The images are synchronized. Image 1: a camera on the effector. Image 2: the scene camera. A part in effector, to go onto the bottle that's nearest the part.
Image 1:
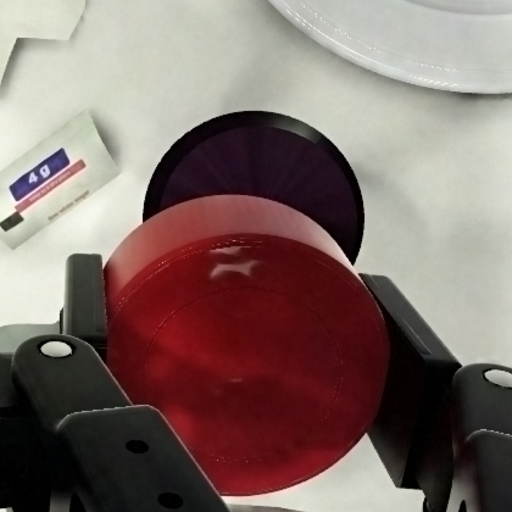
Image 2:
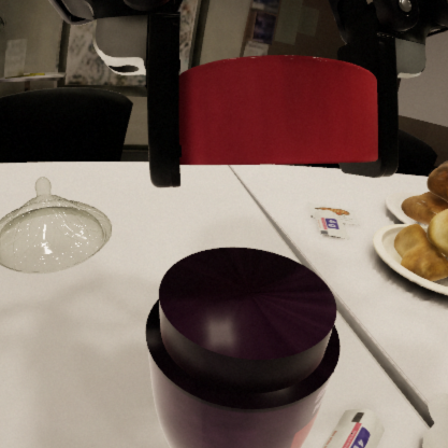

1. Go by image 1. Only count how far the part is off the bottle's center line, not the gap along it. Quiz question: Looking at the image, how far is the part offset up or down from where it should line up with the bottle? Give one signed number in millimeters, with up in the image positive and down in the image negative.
-16 mm
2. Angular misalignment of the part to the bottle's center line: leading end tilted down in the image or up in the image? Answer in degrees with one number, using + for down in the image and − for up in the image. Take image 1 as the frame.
-15
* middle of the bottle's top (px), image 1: [256, 224]
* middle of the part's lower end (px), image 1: [223, 320]
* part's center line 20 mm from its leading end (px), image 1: [240, 375]
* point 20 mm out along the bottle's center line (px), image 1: [265, 233]
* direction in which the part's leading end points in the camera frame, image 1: [0.04, -0.33, 0.94]
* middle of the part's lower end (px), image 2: [275, 159]
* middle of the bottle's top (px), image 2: [249, 292]
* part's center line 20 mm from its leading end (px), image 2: [275, 79]
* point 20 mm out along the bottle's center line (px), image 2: [260, 214]
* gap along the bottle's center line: 28 mm
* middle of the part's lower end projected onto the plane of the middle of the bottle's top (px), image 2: [260, 255]
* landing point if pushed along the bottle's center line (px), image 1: [217, 295]
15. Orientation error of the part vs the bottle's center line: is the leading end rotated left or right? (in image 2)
right
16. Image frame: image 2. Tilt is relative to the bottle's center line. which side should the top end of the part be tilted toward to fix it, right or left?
right
